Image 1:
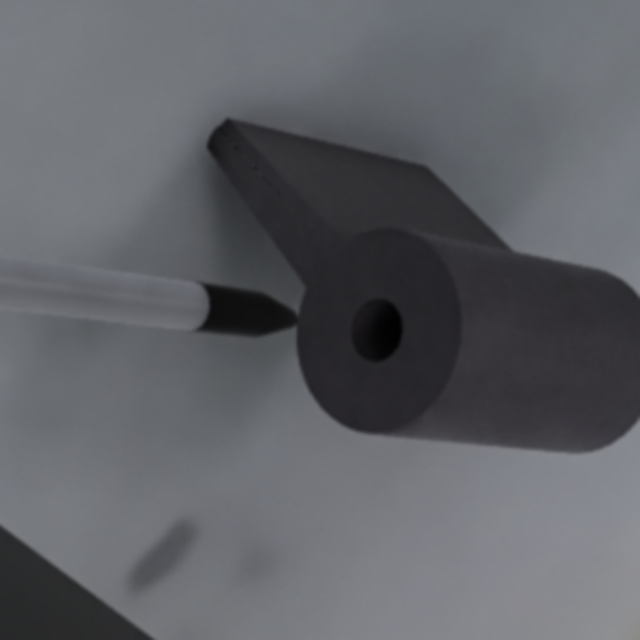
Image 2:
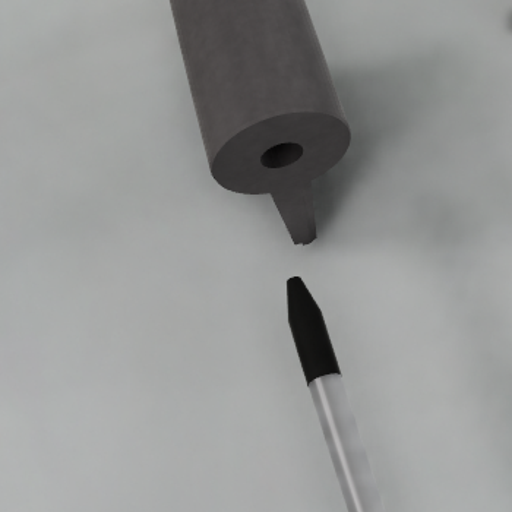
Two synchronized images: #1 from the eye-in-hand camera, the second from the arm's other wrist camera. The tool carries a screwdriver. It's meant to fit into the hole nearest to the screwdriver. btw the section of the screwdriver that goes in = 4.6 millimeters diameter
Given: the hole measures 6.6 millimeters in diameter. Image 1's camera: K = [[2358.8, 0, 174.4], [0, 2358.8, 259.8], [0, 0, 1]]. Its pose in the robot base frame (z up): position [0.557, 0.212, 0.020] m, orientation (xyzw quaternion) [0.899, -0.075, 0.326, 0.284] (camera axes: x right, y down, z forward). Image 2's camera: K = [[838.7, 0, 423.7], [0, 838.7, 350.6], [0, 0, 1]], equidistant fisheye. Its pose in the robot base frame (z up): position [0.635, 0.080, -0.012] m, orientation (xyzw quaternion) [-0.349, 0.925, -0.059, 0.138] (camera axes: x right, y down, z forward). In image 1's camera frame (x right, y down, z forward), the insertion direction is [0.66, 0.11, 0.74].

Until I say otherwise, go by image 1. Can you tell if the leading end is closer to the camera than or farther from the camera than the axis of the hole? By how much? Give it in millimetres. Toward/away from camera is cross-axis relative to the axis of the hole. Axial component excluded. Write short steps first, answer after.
Image 1: leading end at [292, 319], hole at [376, 330]
Image 2: leading end at [292, 276], hole at [281, 155]
Let g be the gap along the axis, d the offset away from image 1's camera, and s the offset downward in image 1
s ≈ 0.1 mm
In image 1 it looks 8.0 mm out along the axis: 0.6 g + 0.8 d = 8.0
In image 2 it looks 15.7 mm out along the axis: 0.86 g + 0.42 d - 0.3 s = 15.7
Solving: g = 21.2 mm, d = -5.9 mm
Final answer: 5.9 mm closer
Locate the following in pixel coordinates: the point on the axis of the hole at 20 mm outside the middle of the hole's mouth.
[253, 311]
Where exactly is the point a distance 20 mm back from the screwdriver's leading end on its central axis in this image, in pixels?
[153, 301]
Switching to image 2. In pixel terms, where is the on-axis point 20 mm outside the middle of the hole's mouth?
[318, 273]
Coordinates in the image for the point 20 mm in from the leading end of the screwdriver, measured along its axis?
[336, 417]
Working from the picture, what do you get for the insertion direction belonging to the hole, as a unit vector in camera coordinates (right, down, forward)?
[-0.32, -0.91, 0.27]
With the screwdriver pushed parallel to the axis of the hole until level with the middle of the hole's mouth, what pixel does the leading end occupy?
[254, 145]
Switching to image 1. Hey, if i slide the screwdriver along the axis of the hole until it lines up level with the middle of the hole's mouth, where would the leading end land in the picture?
[423, 338]
